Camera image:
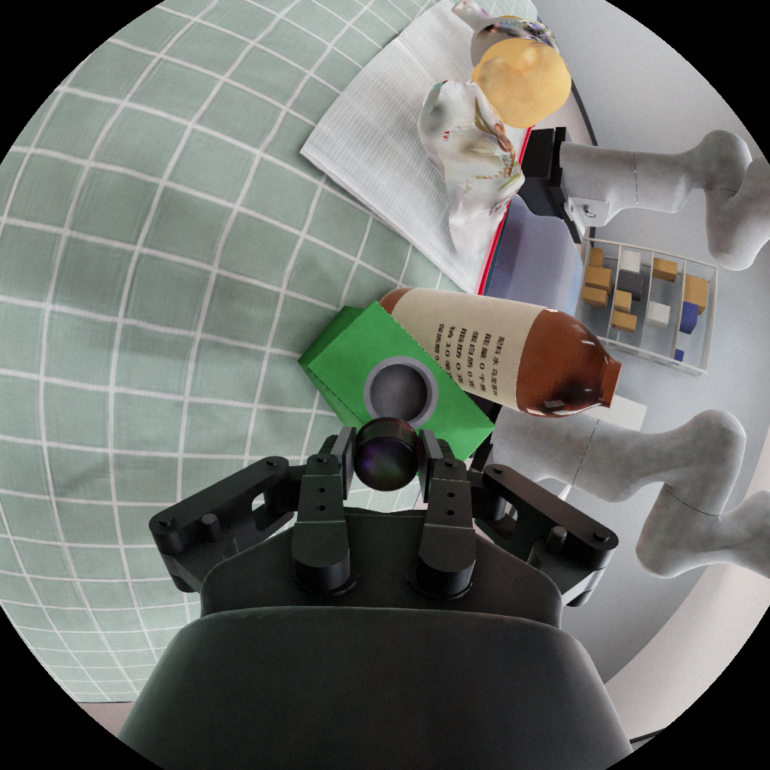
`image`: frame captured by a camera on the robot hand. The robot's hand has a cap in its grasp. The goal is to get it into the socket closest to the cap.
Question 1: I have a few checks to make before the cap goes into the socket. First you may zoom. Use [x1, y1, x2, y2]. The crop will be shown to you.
[240, 350, 480, 590]
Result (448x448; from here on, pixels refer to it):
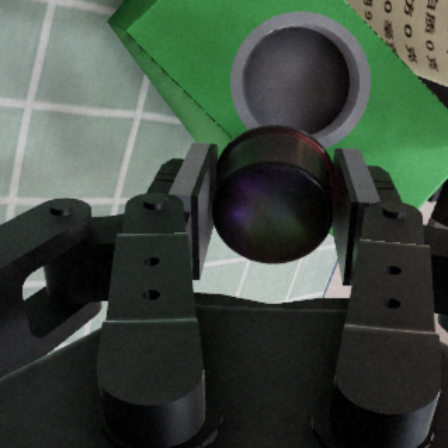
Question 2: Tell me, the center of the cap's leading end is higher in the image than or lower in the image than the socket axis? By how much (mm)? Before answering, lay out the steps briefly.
Leading end at (275, 179), socket at (301, 82)
Gap along the axis ≈ 11.2 mm
Pushed straight in, it lands at (270, 172)
Its miss has a component of 90.1 px down in the image
Scale that way ≈ 3.33 px/mm
Offset = 90.1 / 3.33 = 27.1 mm
Final answer: lower, 27.1 mm
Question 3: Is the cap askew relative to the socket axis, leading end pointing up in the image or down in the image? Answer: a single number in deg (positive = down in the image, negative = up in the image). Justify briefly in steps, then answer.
Leading end at (275, 179)
20 mm back along its center line: (272, 216)
If it were straight, that would be at (284, 193)
The difference has a component of 24.0 px down in the image
At about 3.91 px/mm, that's 24.0 / 3.91 = 6.1 mm
Its tail end leans asin(6.1 / 20) = 18° that way, so its leading end points up in the image
Final answer: -18
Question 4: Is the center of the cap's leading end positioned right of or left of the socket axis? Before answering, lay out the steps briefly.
Leading end at (275, 179), socket at (301, 82)
Gap along the axis ≈ 11.2 mm
Pushed straight in, it lands at (270, 172)
Its miss has a component of 30.9 px left
Scale that way ≈ 3.33 px/mm
Offset = 30.9 / 3.33 = 9.3 mm
Final answer: left
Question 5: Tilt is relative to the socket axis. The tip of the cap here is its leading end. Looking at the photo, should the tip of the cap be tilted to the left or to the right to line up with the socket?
To the left.
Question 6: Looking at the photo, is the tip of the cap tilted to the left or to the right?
To the right.
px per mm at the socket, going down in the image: 3.3
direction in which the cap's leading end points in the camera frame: [0.04, -0.29, 0.96]
